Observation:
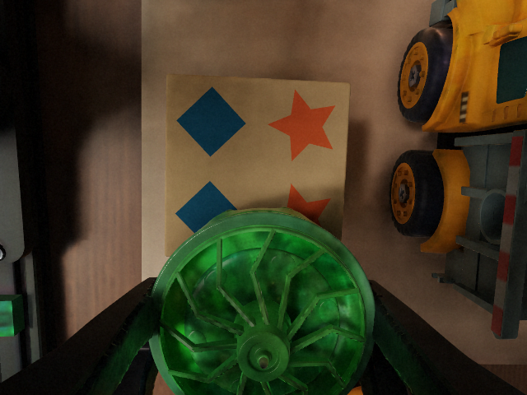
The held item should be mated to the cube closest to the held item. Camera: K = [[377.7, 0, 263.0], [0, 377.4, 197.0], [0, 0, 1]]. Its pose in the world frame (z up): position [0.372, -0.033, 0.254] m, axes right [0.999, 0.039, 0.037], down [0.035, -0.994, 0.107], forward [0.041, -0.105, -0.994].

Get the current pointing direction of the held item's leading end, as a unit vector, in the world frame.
[0.02, 0.01, -1.00]
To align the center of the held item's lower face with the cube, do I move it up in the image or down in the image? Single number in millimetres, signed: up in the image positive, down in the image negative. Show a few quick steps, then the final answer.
Leading end at (261, 291), cube at (256, 170)
Gap along the axis ≈ 0.5 mm
Pushed straight on, it lands at (261, 290)
Its miss has a component of 120.0 px down in the image
Scale that way ≈ 3.59 px/mm
Offset = 120.0 / 3.59 = 33.4 mm
So: 33.4
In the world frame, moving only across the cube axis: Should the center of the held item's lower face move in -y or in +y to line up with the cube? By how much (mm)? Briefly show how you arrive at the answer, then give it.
Move right ≈ -1.3 mm, along [1.00, 0.04, 0.00]
Move down in the image ≈ -33.4 mm, along [0.04, -1.00, 0.00]
y: -1.3 × 0.04 + -33.4 × -1.0 = 33.3 mm
So: +y, 33.3 mm
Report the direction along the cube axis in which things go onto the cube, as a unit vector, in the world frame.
[0.00, 0.00, -1.00]
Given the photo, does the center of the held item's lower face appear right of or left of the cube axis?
Right
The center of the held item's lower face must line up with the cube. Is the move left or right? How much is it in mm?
Left, 1.3 mm
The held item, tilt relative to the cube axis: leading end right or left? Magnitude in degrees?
Right, 1 deg
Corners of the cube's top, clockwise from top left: (164, 71), (353, 80), (341, 263), (162, 258)
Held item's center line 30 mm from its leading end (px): (263, 346)
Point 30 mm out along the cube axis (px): (259, 176)
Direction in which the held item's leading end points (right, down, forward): [-0.02, -0.12, 0.99]
